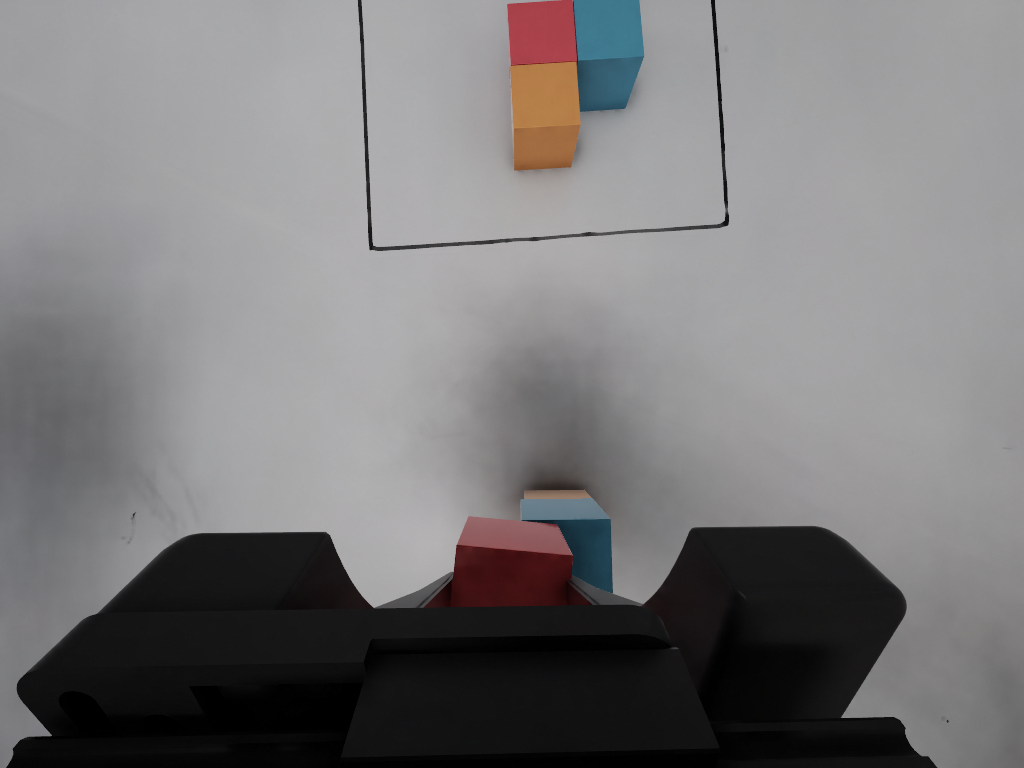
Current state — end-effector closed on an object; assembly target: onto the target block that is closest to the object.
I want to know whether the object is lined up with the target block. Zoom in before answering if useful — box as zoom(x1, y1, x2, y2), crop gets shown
zoom(300, 370, 630, 700)
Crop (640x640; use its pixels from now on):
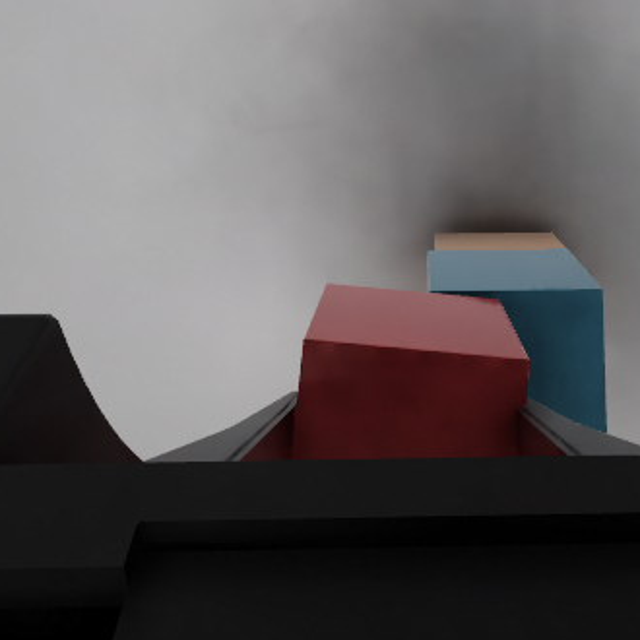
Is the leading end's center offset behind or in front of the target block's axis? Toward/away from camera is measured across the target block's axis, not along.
in front
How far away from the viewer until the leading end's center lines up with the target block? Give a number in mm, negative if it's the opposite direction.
3.5
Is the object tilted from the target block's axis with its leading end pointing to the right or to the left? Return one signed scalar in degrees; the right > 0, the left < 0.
-2
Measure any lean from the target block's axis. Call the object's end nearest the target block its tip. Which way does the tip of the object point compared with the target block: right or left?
Left
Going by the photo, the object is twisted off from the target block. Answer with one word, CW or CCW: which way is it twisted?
CW
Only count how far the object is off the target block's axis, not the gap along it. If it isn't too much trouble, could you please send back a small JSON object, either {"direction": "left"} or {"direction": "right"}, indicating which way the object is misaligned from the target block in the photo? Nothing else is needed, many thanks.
{"direction": "left"}
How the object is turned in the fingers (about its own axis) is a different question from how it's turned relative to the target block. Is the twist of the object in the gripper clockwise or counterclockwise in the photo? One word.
clockwise
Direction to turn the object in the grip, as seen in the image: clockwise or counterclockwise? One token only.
counterclockwise
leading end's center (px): (404, 381)
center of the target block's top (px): (518, 379)
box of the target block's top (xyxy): [428, 288, 609, 471]
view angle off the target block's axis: 23°
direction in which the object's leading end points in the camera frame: [-0.02, 0.10, 0.99]
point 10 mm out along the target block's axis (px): (524, 398)
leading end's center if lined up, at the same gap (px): (519, 382)
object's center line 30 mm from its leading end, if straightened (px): (400, 449)
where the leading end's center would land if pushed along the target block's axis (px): (404, 378)
